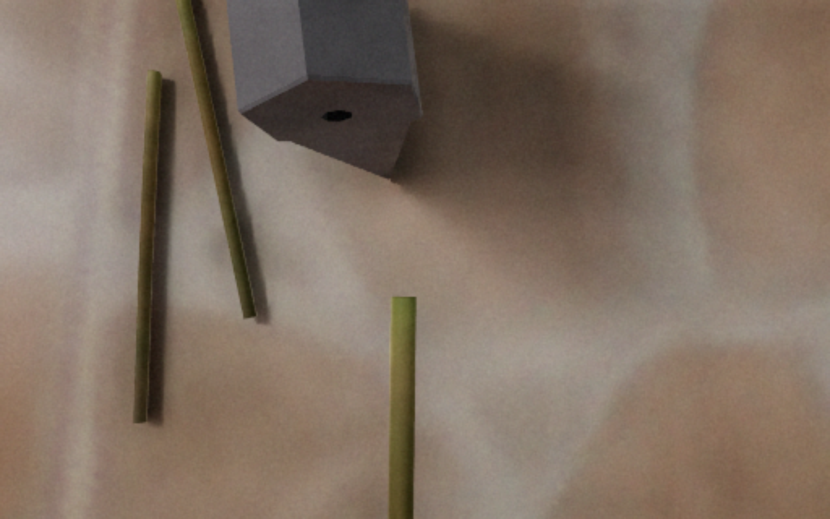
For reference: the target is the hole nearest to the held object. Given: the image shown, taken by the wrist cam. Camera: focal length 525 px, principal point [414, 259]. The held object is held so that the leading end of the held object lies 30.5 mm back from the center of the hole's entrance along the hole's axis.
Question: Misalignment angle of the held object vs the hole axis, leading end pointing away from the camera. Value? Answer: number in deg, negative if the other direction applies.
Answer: 0

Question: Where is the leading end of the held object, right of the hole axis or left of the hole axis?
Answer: Right

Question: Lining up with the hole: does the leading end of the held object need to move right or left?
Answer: Left

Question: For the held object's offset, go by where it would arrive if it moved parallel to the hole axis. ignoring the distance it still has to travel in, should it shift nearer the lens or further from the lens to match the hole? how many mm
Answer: further from the lens, 5.0 mm

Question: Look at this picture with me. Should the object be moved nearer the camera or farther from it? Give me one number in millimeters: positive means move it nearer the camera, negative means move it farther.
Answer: -5.0 mm
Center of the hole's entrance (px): [337, 116]
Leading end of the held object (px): [403, 296]
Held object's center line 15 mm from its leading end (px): [401, 397]
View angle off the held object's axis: 90 deg
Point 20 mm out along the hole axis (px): [351, 236]
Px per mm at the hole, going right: 6.2
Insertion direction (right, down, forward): [-0.13, -0.99, 0.07]
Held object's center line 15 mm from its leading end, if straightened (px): [416, 396]
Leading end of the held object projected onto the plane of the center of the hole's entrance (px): [378, 100]
